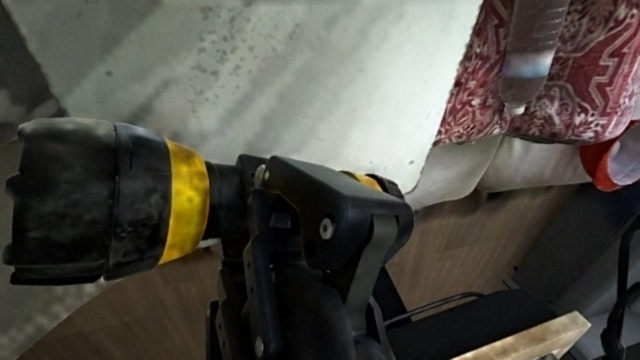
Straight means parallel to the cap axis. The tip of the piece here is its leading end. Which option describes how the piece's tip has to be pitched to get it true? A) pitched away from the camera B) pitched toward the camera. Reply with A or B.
B
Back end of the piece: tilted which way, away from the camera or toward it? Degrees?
Toward the camera, 2.7°
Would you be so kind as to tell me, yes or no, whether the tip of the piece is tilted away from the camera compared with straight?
Yes
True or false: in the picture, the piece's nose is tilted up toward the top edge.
True
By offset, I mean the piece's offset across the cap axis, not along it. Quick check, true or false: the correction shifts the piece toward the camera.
False
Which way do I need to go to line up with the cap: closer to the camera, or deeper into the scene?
Deeper into the scene.
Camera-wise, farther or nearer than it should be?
Nearer
